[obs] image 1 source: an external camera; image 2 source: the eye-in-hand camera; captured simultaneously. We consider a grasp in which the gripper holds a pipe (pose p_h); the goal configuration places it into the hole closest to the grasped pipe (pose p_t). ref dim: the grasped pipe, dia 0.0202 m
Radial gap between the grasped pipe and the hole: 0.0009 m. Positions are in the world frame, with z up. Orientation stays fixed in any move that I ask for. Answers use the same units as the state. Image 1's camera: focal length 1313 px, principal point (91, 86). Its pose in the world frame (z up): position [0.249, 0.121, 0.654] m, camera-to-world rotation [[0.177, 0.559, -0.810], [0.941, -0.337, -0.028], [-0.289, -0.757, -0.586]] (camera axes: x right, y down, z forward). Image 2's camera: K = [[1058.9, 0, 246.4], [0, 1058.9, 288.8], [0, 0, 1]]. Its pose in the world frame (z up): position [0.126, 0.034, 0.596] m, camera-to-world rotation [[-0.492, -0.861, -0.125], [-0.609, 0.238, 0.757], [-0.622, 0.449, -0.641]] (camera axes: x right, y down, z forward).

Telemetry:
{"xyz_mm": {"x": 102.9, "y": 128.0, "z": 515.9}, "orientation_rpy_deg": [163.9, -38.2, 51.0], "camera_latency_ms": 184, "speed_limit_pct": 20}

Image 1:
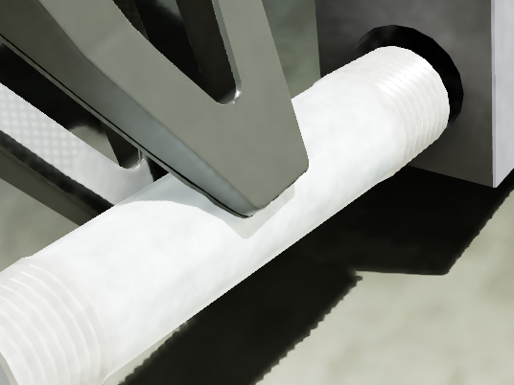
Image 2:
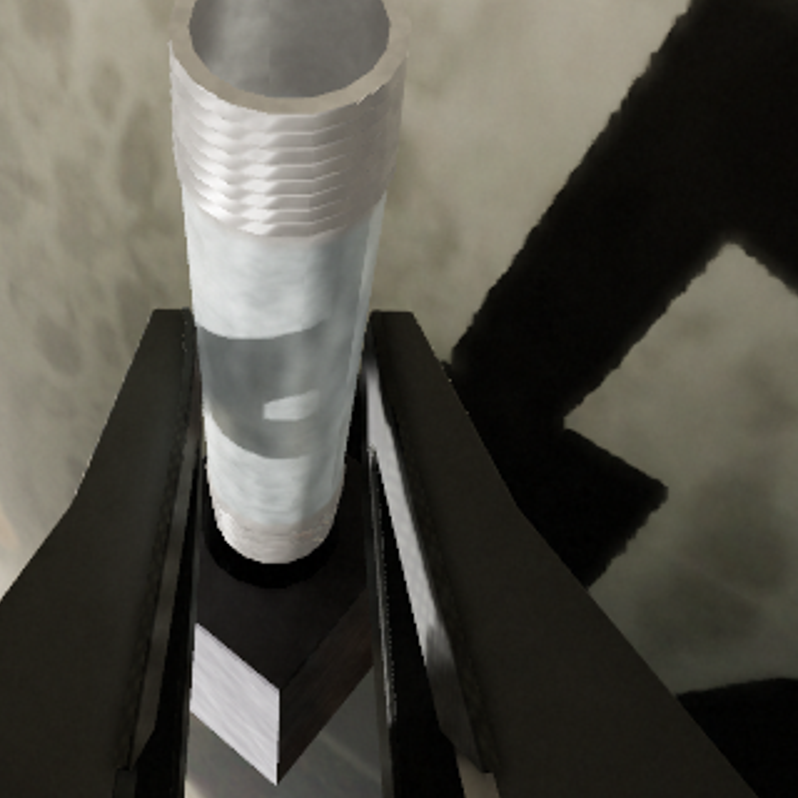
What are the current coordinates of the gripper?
{"x": 102.9, "y": 128.0, "z": 515.9}

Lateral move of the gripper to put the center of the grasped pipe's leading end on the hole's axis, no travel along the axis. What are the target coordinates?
{"x": 102.2, "y": 127.9, "z": 517.5}

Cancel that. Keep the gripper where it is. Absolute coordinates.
{"x": 102.9, "y": 128.0, "z": 515.9}
